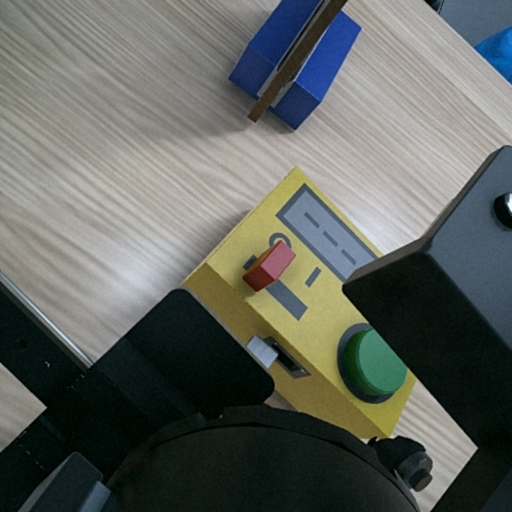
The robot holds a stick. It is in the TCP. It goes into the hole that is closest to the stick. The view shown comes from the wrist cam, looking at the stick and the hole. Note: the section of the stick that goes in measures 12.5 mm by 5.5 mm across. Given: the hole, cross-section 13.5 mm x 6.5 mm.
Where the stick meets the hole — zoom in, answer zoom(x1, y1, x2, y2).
zoom(200, 290, 330, 420)
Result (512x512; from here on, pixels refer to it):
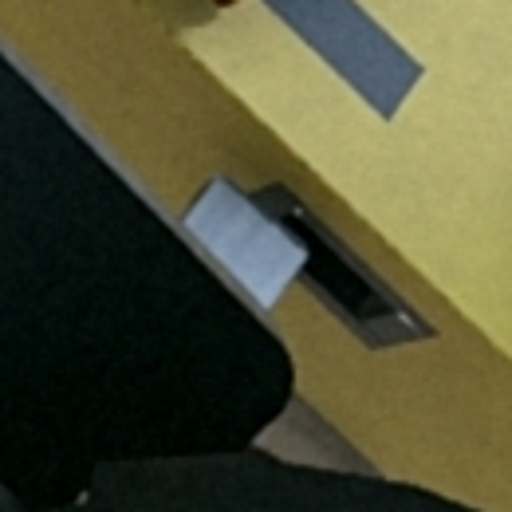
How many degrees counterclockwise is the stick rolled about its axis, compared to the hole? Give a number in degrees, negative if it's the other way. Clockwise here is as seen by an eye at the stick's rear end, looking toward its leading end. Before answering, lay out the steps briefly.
Across its leading end, its midline runs from [212, 175] to [303, 254]
Matched to the hole, that would run from [216, 172] to [299, 257]
So it's rolled about 8° counterclockwise
So: +8
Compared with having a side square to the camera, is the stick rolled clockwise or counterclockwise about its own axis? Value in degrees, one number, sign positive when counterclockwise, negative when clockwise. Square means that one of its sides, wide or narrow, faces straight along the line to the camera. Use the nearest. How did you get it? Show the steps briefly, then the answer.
Across its leading end, its midline runs from [212, 175] to [303, 254]
Square to the camera, that would run from [209, 178] to [306, 252]
So it's rolled about 7° clockwise
So: -7
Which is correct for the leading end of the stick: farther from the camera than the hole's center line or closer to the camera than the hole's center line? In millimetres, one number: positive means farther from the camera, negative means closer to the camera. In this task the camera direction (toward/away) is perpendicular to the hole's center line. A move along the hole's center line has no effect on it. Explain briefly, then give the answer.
Leading end at [257, 215], hole at [326, 268]
Gap along the axis ≈ 3.2 mm
Pushed straight in, it lands at [274, 192]
Its miss has a component of 30.2 px closer to the camera
Scale that way ≈ 4.03 px/mm
Offset = 30.2 / 4.03 = 7.5 mm
So: -7.5
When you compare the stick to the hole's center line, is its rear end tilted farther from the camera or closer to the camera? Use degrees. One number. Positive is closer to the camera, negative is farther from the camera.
+8
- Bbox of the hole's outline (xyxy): [261, 216, 393, 318]
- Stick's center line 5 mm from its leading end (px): [233, 248]
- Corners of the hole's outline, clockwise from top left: [261, 227], [295, 216], [393, 309], [357, 318]
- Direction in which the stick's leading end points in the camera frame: [0.52, -0.56, 0.65]
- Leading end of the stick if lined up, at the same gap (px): [311, 291]
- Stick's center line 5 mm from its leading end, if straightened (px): [231, 251]
